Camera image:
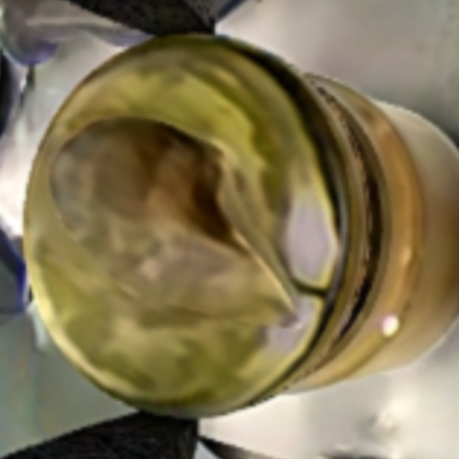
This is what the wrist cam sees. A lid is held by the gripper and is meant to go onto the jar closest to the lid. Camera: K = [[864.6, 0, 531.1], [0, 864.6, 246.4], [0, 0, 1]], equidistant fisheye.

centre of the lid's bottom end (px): [191, 226]
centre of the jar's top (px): [242, 229]
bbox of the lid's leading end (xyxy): [44, 40, 371, 414]
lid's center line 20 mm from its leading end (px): [147, 223]
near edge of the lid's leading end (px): [370, 236]
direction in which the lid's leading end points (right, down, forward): [0.09, 0.00, 1.00]
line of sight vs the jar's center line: 32°
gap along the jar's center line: 21.3 mm
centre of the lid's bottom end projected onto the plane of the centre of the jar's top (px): [241, 228]
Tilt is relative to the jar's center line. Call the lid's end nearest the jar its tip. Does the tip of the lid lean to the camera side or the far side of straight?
It leans to the far side, by 7°.
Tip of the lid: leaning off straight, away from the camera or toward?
Away
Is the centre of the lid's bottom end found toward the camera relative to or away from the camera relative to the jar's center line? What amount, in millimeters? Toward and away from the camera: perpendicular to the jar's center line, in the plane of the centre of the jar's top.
0.3 mm away
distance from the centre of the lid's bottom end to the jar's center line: 0.3 mm
